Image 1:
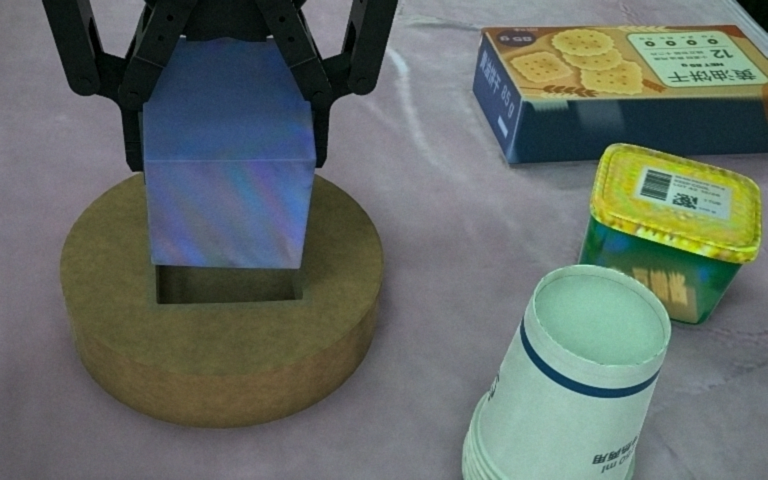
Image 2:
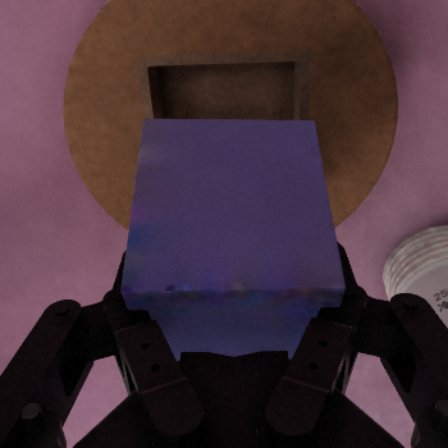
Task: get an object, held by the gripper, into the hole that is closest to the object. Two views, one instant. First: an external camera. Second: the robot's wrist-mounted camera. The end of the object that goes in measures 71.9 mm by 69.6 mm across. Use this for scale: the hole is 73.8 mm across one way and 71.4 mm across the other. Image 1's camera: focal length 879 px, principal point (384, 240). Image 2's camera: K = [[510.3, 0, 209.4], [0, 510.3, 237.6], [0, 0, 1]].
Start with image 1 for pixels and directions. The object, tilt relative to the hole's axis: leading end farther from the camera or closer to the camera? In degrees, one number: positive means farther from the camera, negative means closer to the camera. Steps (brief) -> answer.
Leading end at (226, 204)
50 mm back along its center line: (225, 138)
If it were straight, that would be at (223, 118)
The difference has a component of 17.1 px closer to the camera
At about 1.34 px/mm, that's 17.1 / 1.34 = 12.8 mm
Its rear end leans asin(12.8 / 50) = 15° that way, so its leading end points farther from the camera
So: 15
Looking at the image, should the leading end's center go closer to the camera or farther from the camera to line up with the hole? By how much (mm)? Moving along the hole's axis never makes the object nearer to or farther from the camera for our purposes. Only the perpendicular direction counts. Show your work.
Image 1: leading end at (226, 204), hole at (226, 250)
Image 2: leading end at (229, 182), hole at (228, 138)
Let g be the gap along the axis, d the offset away from image 1's camera, and s the offset to the right in image 1
s ≈ 0.5 mm
In image 1 it looks 21.9 mm out along the axis: 0.73 g + 0.68 d = 21.9
In image 2 it looks 18.9 mm out along the axis: 0.45 g - 0.89 d - 0.02 s = 18.9
Solving: g = 33.8 mm, d = -4.1 mm
So: 4.1 mm farther
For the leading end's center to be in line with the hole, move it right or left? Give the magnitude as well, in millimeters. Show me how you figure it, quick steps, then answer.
Leading end at (226, 204), hole at (226, 250)
Gap along the axis ≈ 33.8 mm
Pushed straight in, it lands at (227, 256)
Its miss has a component of 1.0 px right
Scale that way ≈ 2.0 px/mm
Offset = 1.0 / 2.0 = 0.5 mm
So: 0.5 mm left
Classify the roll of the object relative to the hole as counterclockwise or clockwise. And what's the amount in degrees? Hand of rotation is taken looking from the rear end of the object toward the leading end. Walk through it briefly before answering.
Across its leading end, its midline runs from (151, 203) to (298, 206)
Matched to the hole, that would run from (151, 206) to (298, 203)
So it's rolled about 3° clockwise
So: 3° clockwise
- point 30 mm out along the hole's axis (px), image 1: (225, 205)
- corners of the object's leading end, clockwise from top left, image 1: (156, 144), (296, 148), (300, 269), (147, 269)
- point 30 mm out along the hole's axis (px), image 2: (228, 169)
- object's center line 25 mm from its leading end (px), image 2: (229, 226)
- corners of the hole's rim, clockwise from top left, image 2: (147, 66), (306, 60), (296, 199), (163, 202)
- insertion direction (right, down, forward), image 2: [0.03, -0.62, 0.79]
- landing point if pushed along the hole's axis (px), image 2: (229, 145)
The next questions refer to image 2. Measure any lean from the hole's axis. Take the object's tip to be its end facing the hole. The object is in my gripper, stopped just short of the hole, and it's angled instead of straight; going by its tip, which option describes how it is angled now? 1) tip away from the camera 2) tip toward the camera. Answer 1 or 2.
2
